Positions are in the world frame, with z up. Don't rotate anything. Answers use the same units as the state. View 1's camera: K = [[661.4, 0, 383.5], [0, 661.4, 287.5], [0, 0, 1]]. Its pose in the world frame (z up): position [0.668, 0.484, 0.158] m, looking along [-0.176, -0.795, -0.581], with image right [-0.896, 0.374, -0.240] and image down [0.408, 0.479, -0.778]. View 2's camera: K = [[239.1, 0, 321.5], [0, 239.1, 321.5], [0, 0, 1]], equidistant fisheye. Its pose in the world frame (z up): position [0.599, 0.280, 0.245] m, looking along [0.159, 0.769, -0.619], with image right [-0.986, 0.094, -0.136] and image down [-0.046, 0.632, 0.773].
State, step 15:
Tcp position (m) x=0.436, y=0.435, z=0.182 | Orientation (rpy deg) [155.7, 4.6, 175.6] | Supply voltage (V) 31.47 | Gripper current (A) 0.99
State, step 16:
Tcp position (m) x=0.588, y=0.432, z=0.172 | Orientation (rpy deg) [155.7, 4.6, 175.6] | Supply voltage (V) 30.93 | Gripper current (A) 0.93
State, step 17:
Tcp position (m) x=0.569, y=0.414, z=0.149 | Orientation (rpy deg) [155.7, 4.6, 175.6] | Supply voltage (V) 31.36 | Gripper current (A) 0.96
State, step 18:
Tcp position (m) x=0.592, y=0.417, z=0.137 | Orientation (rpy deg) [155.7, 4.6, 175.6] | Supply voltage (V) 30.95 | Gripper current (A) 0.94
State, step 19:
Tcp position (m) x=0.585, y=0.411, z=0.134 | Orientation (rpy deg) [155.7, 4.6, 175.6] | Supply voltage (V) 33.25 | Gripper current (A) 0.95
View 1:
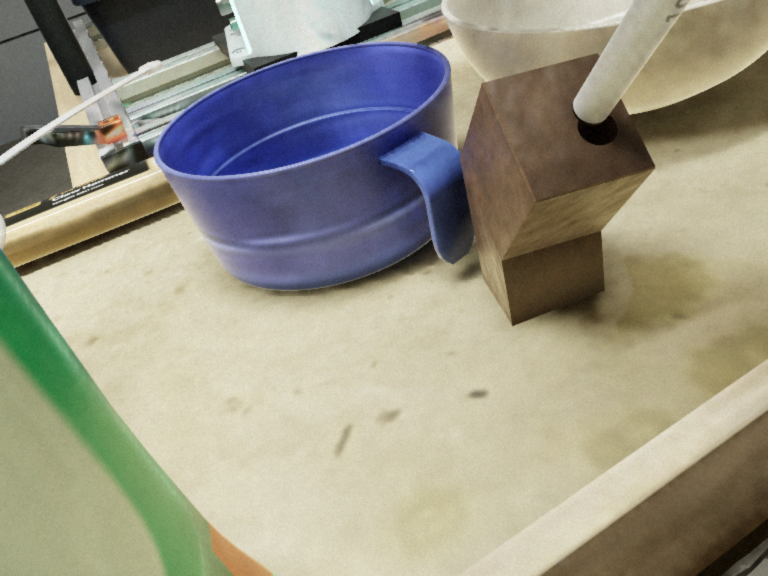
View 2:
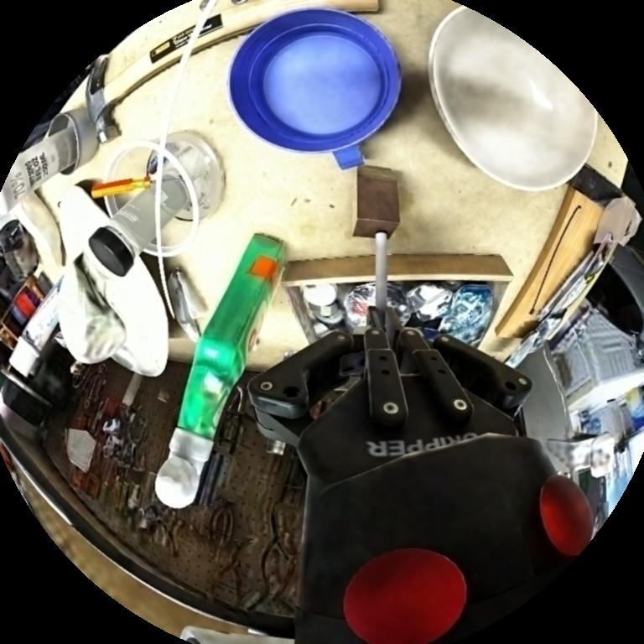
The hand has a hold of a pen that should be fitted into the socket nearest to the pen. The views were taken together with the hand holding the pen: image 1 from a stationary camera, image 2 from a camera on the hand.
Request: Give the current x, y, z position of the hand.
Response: x=0.585, y=0.411, z=0.134

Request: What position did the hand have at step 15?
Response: x=0.436, y=0.435, z=0.182
